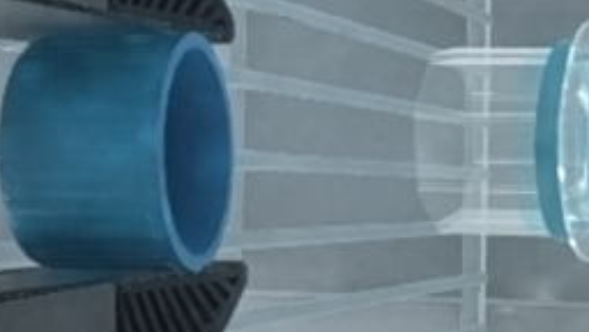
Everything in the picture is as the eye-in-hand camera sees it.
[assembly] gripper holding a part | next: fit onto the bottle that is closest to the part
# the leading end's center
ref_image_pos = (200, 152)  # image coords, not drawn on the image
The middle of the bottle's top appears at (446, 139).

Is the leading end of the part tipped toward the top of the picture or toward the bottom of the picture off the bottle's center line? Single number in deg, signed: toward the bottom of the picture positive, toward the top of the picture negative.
-1

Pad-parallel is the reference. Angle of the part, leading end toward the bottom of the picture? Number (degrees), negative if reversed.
0

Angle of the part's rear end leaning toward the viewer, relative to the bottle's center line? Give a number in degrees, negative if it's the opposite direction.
13

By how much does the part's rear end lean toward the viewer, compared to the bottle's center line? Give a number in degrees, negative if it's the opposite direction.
13

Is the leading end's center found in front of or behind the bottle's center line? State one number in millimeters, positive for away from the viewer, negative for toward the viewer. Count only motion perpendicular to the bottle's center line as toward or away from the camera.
-12.7

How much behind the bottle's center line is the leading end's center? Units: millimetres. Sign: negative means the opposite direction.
-12.7

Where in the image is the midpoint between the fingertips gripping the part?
(153, 152)

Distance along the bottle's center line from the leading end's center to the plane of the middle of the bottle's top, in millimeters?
29.7 mm

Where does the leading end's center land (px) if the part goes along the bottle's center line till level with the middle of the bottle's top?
(412, 155)
